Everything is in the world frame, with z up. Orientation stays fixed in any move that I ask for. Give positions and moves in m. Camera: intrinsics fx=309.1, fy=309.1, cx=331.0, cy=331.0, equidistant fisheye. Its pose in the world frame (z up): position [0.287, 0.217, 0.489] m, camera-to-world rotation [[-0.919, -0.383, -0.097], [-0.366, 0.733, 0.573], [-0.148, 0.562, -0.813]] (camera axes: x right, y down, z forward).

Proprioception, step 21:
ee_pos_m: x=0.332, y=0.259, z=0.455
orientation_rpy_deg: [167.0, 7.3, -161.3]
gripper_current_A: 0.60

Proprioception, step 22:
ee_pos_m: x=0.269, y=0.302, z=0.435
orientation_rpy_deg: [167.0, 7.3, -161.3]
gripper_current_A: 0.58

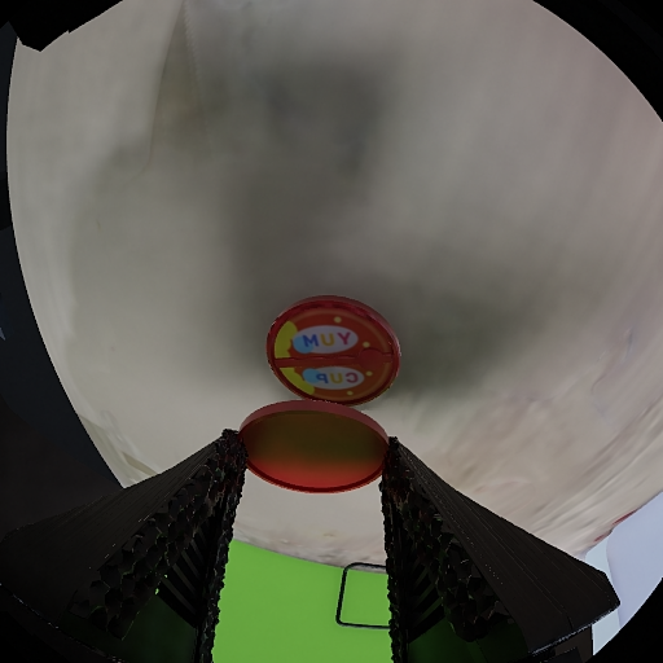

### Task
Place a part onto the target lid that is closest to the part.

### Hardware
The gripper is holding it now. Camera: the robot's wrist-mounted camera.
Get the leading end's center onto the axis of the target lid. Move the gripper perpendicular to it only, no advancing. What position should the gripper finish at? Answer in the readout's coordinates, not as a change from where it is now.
x=0.273, y=0.289, z=0.435
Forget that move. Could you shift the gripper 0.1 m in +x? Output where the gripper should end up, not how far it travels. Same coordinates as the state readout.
x=0.369, y=0.302, z=0.435
